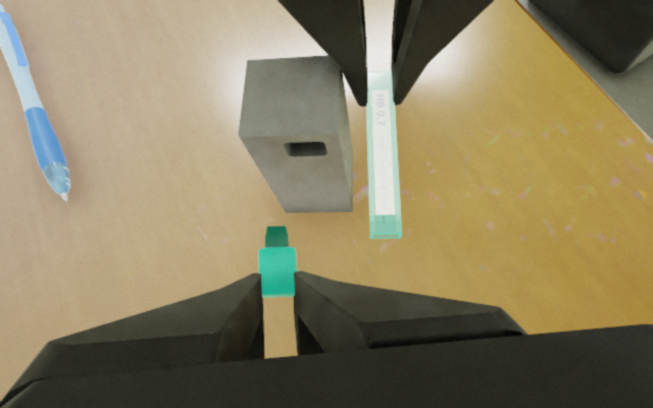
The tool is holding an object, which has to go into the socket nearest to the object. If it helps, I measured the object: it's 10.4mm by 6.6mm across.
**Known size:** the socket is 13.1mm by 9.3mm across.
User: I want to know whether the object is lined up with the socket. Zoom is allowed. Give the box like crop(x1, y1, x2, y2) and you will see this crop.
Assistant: crop(90, 40, 380, 330)
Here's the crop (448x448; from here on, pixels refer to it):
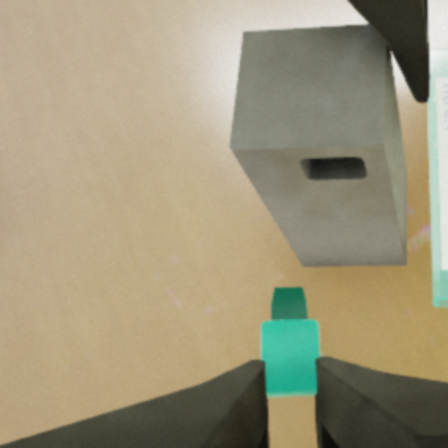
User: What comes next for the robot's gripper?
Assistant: Swing the object's tail end 6° to the left, pivoting on its leading end. Twist it 13° anticlockwise, as seen from its tail end. Shift the object 7.3 mm to the right and 2.6 mm further from the camera. Then slide it straight in.
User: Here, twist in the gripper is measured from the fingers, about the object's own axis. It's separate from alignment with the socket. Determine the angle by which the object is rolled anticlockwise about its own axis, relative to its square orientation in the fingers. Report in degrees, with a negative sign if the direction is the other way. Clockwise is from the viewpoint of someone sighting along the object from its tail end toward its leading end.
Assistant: 0
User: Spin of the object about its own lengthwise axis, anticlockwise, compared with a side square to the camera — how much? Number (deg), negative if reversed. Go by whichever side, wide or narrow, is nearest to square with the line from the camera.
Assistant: -1
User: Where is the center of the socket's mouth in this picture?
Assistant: (334, 168)
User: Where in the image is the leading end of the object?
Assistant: (288, 289)
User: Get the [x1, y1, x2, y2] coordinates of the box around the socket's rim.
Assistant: [298, 156, 368, 180]
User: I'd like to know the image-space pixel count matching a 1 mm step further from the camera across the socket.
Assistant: 2.3
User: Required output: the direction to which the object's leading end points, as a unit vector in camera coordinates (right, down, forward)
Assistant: [-0.07, -0.93, 0.37]
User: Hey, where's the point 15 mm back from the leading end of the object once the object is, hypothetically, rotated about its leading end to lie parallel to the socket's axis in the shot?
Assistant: (282, 369)
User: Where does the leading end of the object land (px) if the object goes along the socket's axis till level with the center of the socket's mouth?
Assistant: (298, 160)
